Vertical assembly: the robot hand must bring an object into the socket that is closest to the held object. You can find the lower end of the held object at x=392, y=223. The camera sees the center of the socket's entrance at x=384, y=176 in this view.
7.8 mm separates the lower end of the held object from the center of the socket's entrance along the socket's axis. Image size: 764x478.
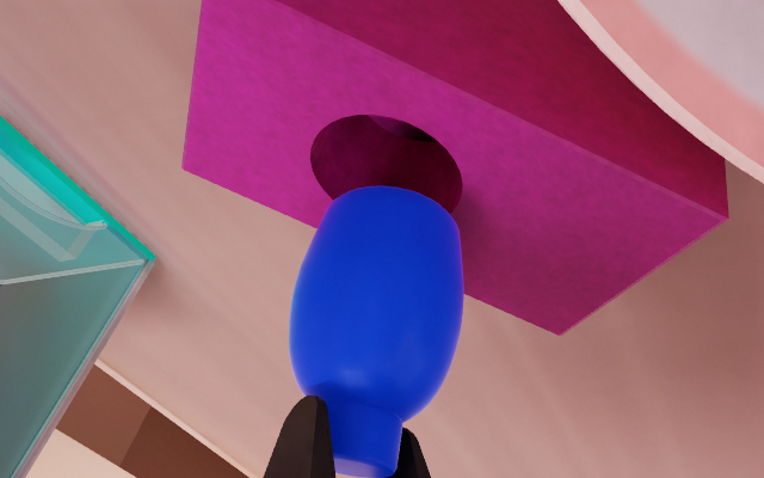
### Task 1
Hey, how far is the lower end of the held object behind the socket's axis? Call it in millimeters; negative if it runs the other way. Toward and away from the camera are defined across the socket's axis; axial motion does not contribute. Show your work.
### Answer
Leading end at x=392, y=223, socket at x=384, y=176
Gap along the axis ≈ 7.8 mm
Pushed straight in, it lands at x=403, y=190
Its miss has a component of 7.2 px away from the viewer
Scale that way ≈ 3.71 px/mm
Offset = 7.2 / 3.71 = 1.9 mm
Answer: 1.9
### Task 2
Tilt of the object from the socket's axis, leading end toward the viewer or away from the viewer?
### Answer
Toward
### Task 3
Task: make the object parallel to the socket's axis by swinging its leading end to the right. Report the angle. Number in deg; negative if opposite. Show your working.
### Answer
Leading end at x=392, y=223
30 mm back along its center line: x=362, y=391
If it were straight, that would be at x=339, y=378
The difference has a component of 26.6 px to the right
At about 6.84 px/mm, that's 26.6 / 6.84 = 3.9 mm
Its tail end leans asin(3.9 / 30) = 7° that way, so its leading end points to the left
Answer: 7
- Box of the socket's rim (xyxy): [310, 114, 462, 228]
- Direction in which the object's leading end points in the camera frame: [0.16, -0.84, 0.52]
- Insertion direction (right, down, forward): [0.27, -0.76, 0.59]
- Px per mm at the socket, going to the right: 5.7
